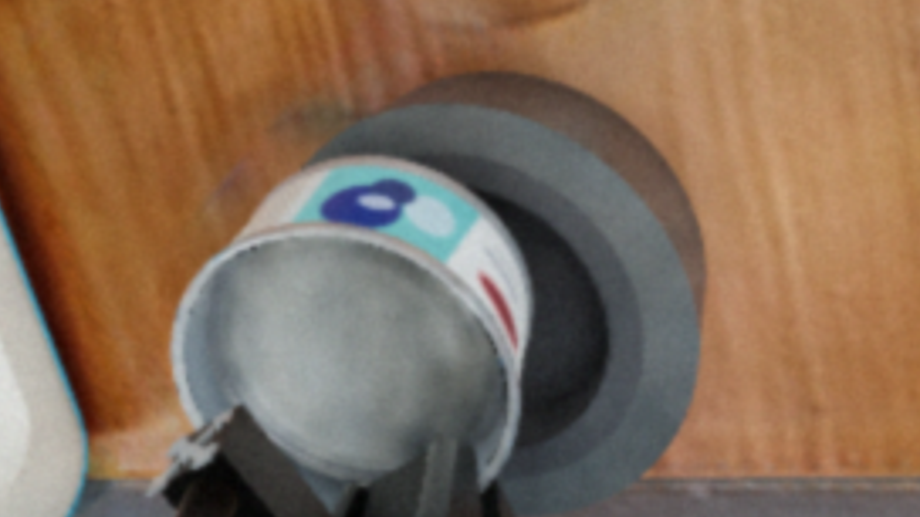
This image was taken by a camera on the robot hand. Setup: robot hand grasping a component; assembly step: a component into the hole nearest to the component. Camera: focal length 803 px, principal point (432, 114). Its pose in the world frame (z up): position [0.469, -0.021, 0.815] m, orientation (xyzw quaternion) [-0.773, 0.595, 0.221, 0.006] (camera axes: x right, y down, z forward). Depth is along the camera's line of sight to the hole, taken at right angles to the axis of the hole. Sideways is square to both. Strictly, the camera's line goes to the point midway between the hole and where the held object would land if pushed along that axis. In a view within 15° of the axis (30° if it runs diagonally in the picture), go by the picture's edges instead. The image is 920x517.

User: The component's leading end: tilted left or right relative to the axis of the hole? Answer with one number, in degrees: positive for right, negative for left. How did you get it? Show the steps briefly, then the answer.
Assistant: Leading end at (382, 293)
30 mm back along its center line: (342, 380)
If it were straight, that would be at (316, 366)
The difference has a component of 28.7 px right
At about 5.43 px/mm, that's 28.7 / 5.43 = 5.3 mm
Its tail end leans asin(5.3 / 30) = 10° that way, so its leading end points left
Answer: -10

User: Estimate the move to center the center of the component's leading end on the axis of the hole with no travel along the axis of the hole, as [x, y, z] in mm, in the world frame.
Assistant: [-8.8, -16.1, 0.0]

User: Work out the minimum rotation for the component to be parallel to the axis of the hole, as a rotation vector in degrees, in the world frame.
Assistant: [-10, 2, 0]

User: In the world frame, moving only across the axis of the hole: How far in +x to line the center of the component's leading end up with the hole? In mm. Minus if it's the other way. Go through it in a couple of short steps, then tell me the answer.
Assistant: Move right ≈ 18.2 mm, along [-0.36, -0.93, 0.00]
Move away from the camera ≈ 2.5 mm, along [-0.93, 0.36, 0.00]
x: 18.2 × -0.36 + 2.5 × -0.93 = -8.9 mm
Answer: -8.9
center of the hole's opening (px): (461, 322)
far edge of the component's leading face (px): (313, 388)
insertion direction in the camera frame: [0.35, -0.25, 0.90]
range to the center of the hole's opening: 19.3 cm
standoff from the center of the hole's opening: 13.6 mm
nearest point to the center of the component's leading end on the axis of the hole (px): (441, 353)
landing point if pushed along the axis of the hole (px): (406, 266)
